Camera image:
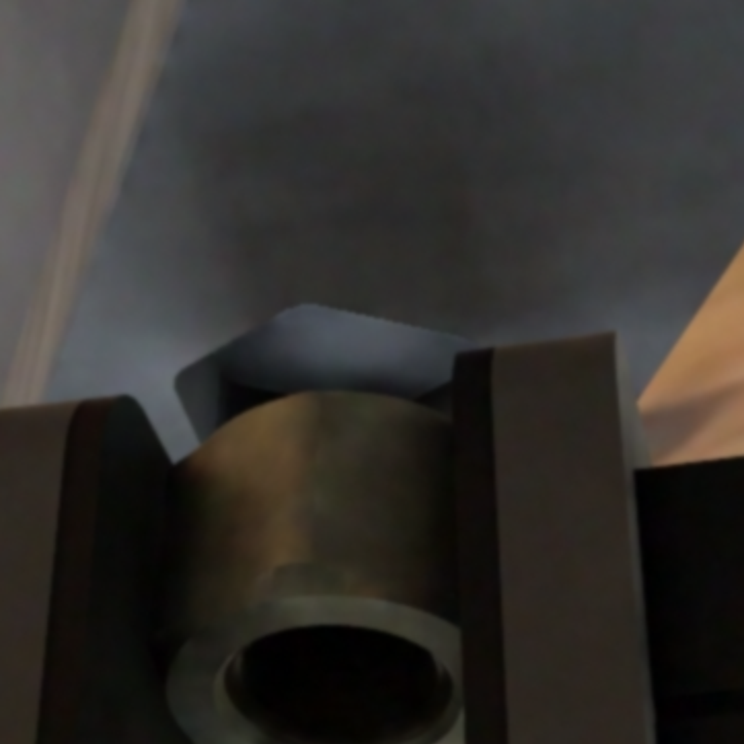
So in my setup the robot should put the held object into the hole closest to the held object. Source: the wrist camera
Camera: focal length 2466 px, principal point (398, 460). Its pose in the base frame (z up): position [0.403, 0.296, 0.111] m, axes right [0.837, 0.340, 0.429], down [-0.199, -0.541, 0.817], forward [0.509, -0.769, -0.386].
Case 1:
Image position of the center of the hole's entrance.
(343, 413)

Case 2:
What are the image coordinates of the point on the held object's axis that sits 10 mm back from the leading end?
(338, 679)

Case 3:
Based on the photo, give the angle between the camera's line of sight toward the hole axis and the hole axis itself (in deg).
53°

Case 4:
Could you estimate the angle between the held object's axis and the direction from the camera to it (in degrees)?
51°

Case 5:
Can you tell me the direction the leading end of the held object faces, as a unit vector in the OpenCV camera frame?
[0.03, -0.76, 0.64]

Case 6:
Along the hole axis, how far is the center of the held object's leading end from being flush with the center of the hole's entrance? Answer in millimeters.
11.0 mm

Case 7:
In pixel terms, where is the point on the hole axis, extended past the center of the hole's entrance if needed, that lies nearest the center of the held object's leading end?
(335, 596)

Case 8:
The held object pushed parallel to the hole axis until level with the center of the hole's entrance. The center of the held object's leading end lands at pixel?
(355, 309)

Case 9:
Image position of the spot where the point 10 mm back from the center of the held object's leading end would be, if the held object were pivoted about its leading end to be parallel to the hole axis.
(340, 689)

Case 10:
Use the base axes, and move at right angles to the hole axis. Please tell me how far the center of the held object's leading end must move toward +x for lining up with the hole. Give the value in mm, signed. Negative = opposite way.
1.9

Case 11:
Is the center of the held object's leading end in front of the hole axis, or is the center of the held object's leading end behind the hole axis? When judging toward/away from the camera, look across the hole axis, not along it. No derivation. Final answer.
in front

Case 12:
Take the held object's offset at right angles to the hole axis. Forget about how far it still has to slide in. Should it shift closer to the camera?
No

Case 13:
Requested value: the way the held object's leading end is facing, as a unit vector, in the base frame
[0.50, -0.07, -0.86]

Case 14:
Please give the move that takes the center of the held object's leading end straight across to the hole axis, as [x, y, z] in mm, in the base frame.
[1.9, -8.1, 1.0]

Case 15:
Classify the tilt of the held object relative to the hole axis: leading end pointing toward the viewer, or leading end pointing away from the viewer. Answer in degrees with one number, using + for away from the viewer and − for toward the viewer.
4

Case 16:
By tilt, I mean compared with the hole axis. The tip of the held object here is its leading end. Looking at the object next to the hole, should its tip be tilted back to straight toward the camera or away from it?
Its tip should be tilted back toward the camera.

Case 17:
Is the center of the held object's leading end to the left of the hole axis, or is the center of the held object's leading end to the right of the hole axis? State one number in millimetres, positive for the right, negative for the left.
0.4

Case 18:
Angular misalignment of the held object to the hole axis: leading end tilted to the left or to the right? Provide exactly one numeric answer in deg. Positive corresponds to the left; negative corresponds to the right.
-1

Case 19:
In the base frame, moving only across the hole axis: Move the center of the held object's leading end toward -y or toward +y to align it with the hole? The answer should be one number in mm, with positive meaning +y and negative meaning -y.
-8.1
